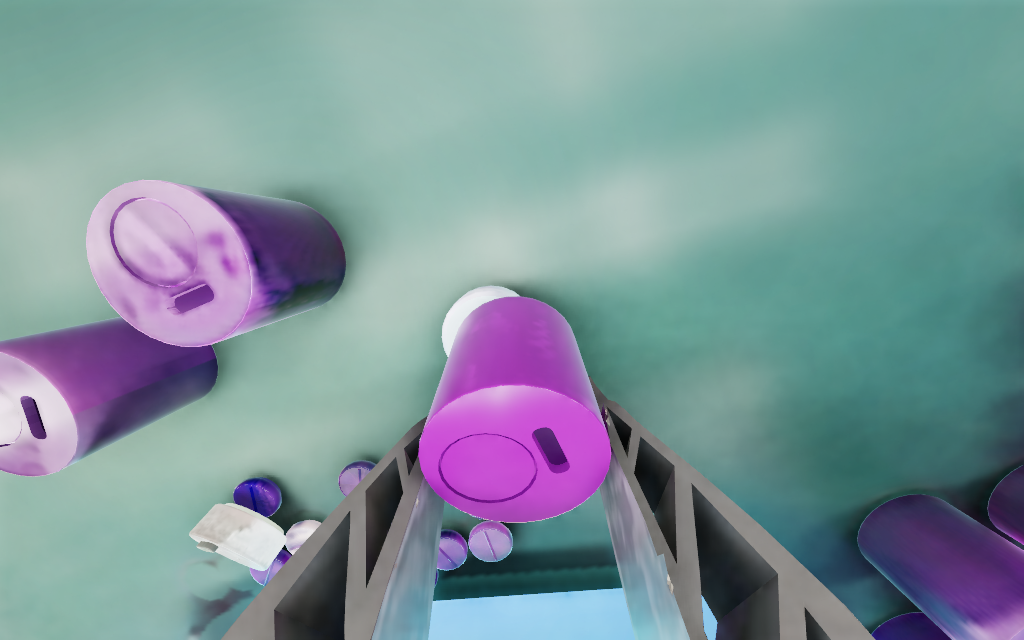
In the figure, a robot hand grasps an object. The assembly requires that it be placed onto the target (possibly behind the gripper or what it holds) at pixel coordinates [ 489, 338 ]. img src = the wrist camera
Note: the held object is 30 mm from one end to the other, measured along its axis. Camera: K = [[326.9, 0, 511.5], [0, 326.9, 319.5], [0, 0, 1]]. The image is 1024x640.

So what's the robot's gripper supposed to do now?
Swing the object's rear end 3° left and 11° closer to the camera, pivoting on its leading end. Move the object 6.5 mm left. Then guide it straight on.
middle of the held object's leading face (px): (514, 352)
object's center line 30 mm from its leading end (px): (514, 462)
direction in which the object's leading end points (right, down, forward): [0.01, -0.43, 0.90]
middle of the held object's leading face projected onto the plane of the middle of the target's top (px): (515, 345)
